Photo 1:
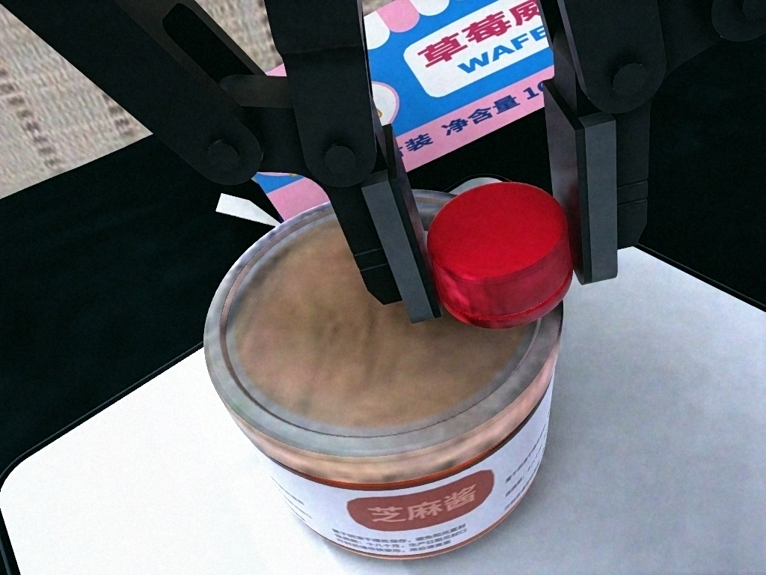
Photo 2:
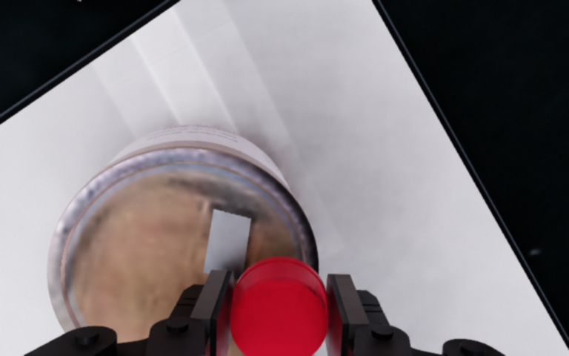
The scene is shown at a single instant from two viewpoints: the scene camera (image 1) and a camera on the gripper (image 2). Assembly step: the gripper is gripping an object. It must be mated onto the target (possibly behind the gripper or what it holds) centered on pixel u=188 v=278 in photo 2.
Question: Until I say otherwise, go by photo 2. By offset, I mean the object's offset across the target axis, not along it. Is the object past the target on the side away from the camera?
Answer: Yes
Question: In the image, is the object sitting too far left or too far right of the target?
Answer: Right
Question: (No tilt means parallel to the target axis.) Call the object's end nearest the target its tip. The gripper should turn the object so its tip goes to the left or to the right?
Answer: So the tip goes to the left.
